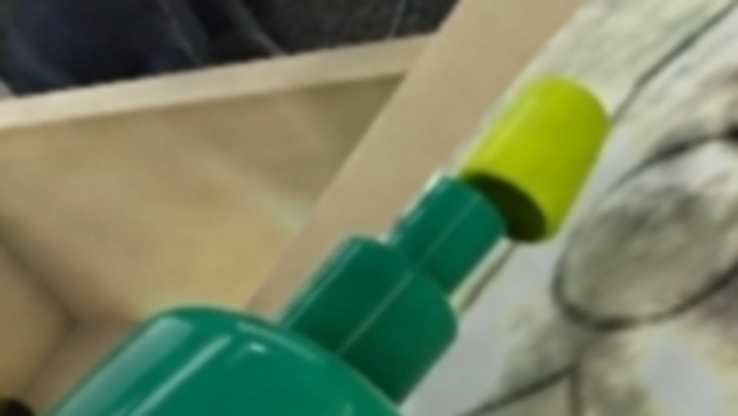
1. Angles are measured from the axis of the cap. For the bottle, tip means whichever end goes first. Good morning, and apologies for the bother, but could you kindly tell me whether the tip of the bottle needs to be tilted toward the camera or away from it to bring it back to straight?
Away

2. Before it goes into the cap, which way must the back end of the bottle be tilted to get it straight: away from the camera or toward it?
The back end must be tilted 10° toward the camera.

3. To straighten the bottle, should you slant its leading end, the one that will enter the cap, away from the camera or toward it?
away

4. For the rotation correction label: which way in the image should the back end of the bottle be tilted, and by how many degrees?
Right, 7°

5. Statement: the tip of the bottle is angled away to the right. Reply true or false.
true

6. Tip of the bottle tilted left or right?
Right

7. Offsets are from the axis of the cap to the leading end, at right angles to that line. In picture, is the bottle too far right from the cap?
No
